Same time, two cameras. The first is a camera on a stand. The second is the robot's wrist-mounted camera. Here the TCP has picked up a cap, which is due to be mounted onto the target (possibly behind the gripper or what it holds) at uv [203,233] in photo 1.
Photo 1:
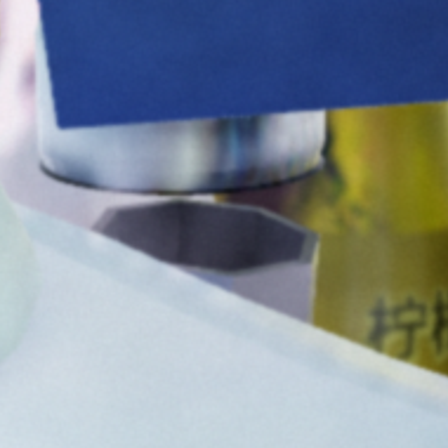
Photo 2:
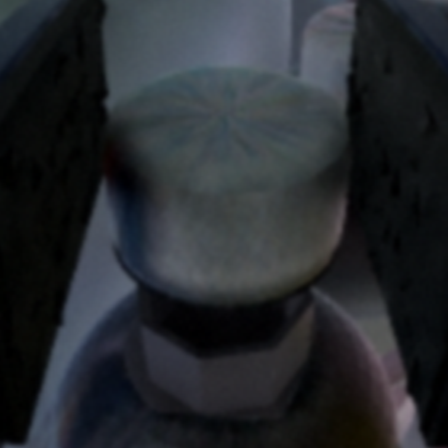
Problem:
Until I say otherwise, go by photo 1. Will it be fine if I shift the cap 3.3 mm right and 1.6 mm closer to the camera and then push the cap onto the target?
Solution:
No. Swing the cap's tail end 4° right and 2° closer to the camera, pivoting on its leading end. Then make that move, and slide it straight on.
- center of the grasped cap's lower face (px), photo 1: (178, 159)
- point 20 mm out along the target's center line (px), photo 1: (213, 63)
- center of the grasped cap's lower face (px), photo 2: (225, 227)
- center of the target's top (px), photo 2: (222, 285)
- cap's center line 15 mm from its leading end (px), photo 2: (226, 137)
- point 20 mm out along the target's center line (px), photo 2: (220, 180)
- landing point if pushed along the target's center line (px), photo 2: (226, 266)
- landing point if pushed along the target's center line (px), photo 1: (174, 227)
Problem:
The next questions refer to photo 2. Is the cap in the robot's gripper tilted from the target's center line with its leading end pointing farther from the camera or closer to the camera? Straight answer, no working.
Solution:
closer
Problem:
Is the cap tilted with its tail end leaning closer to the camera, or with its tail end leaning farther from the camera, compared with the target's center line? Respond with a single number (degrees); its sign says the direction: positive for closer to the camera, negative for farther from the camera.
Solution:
-5
